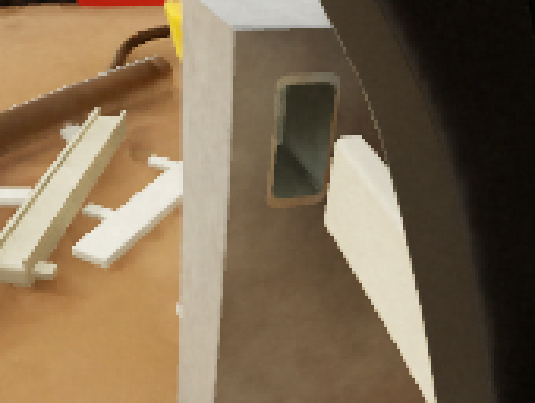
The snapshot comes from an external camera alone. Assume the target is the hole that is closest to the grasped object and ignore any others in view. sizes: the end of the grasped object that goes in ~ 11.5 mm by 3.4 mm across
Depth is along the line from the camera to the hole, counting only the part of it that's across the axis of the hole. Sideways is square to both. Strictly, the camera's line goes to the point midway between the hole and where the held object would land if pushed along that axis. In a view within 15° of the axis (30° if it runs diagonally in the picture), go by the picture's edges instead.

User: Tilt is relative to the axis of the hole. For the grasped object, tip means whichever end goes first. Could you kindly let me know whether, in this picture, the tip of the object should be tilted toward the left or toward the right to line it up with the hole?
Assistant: The tip should be tilted toward the left.

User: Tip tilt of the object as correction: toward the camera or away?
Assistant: As correction, the tip should be tilted 3° away from the camera.
